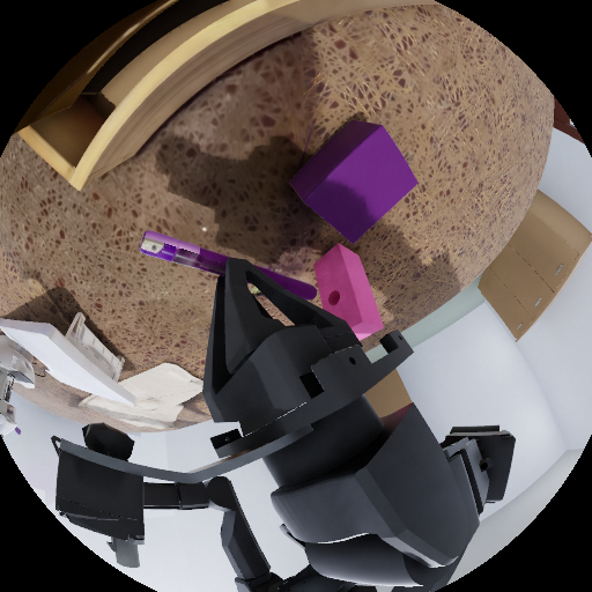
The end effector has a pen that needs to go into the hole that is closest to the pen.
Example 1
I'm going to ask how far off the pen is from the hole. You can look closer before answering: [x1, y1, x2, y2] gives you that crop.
[250, 250, 370, 370]
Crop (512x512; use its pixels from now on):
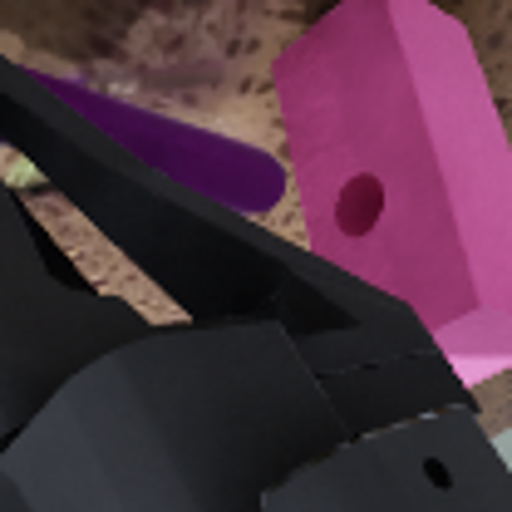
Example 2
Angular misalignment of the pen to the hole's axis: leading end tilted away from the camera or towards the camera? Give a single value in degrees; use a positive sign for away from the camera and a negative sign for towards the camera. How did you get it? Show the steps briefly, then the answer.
If it were straight, the pen would be seen about 52° from end-on
It's seen about 49° from end-on
Its rear end leans 52 - 49 = 3° towards the camera, so its leading end points away from the camera
Answer: 3
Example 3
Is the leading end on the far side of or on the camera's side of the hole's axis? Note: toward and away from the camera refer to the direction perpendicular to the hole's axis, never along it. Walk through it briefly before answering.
Leading end at [266, 185], hole at [359, 205]
Gap along the axis ≈ 31.0 mm
Pushed straight in, it lands at [372, 224]
Its miss has a component of 18.9 px towards the camera
Scale that way ≈ 3.2 px/mm
Offset = 18.9 / 3.2 = 5.9 mm
Answer: Camera's side
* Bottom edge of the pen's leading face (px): [257, 214]
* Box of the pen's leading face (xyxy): [246, 156, 288, 215]
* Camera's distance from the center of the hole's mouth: 21.2 cm
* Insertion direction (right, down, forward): [0.78, 0.26, 0.57]
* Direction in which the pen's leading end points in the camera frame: [0.76, 0.22, 0.61]
